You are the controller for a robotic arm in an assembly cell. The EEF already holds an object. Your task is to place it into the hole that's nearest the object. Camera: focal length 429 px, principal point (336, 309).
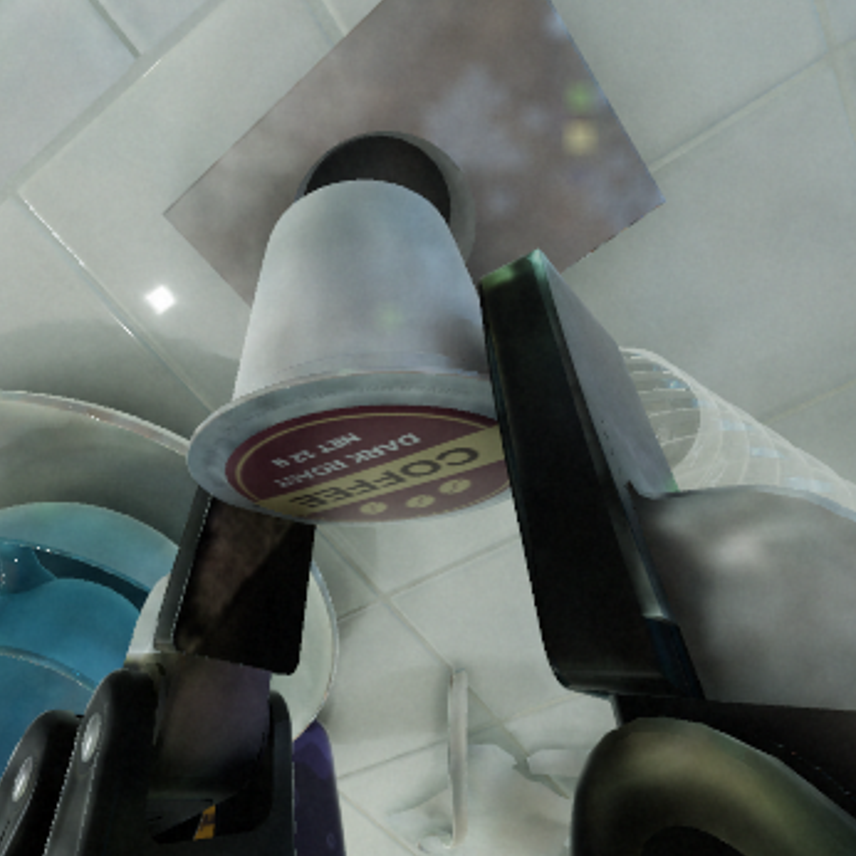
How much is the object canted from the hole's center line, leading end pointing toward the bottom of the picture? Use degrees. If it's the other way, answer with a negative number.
-28
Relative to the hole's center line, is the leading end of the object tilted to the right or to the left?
left
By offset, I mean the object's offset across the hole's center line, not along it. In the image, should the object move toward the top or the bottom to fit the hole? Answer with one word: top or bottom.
top
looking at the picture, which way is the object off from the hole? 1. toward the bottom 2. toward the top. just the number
1
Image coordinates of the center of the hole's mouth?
(382, 231)
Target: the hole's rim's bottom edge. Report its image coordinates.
(379, 317)
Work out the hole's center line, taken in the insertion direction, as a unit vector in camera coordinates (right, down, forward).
[0.03, -0.34, 0.94]
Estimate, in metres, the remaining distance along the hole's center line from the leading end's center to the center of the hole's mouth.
Can't tell exactly when looking along the axis: about 0.000 to 0.011 m. A look from the side would settle it.
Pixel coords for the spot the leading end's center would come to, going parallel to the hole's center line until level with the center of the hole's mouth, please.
(357, 247)
